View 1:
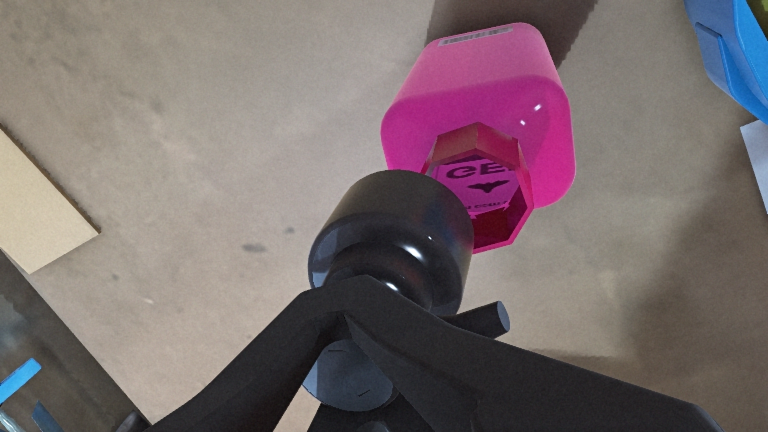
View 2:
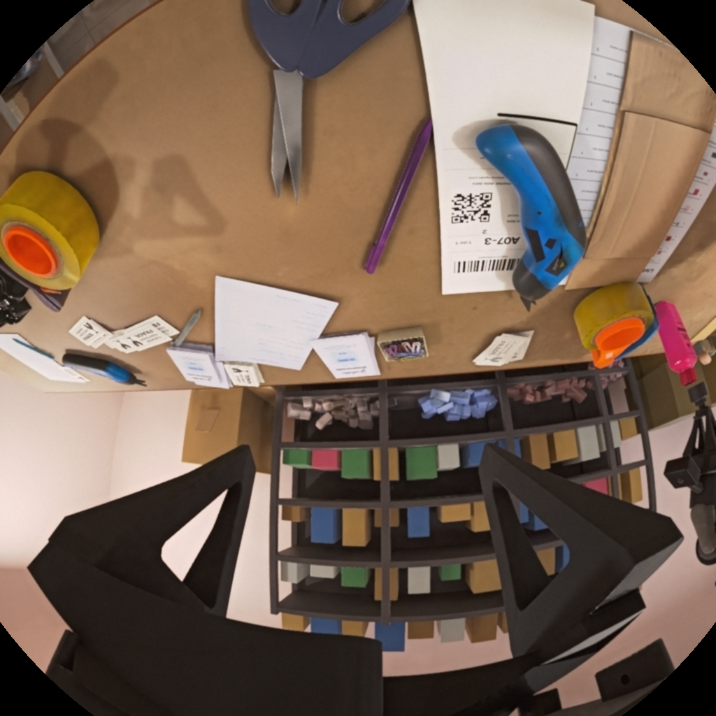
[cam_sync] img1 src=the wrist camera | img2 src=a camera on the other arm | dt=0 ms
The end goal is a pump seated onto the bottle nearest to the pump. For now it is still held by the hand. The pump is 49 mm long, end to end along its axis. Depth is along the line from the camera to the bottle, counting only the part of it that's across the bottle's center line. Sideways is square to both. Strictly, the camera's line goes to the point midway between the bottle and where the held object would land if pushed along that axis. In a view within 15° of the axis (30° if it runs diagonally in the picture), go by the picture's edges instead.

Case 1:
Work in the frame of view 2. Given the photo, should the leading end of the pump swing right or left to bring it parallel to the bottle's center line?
Right

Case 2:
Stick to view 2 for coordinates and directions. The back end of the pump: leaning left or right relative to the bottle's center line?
Right

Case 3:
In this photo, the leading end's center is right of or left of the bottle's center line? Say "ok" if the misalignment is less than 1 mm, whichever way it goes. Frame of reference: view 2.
Right

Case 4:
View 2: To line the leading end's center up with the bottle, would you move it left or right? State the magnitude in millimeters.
Left, 9.3 mm

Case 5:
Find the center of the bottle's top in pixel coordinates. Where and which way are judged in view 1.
[472, 204]

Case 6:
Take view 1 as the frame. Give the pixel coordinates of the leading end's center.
[403, 233]

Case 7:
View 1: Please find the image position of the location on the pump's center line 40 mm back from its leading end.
[357, 340]

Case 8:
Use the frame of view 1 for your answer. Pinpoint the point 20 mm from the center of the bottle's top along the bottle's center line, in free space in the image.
[469, 245]

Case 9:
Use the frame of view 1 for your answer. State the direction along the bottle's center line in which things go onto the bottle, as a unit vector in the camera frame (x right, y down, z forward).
[0.17, -0.46, 0.87]

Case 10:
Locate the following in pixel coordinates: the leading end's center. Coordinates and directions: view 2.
[695, 385]

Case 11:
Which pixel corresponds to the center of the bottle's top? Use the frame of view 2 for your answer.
[689, 383]

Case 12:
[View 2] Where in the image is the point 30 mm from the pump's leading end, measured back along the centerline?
[701, 404]

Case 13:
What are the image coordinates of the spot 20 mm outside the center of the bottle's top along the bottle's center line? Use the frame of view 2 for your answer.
[693, 395]

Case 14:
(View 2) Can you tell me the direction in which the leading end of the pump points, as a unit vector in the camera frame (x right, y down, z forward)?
[-0.09, -0.90, 0.42]

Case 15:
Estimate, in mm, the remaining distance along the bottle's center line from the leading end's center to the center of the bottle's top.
5.6 mm

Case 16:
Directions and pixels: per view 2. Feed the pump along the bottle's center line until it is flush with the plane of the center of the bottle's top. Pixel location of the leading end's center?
[694, 382]

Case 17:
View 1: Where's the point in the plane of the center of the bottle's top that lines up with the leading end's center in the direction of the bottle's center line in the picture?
[406, 222]
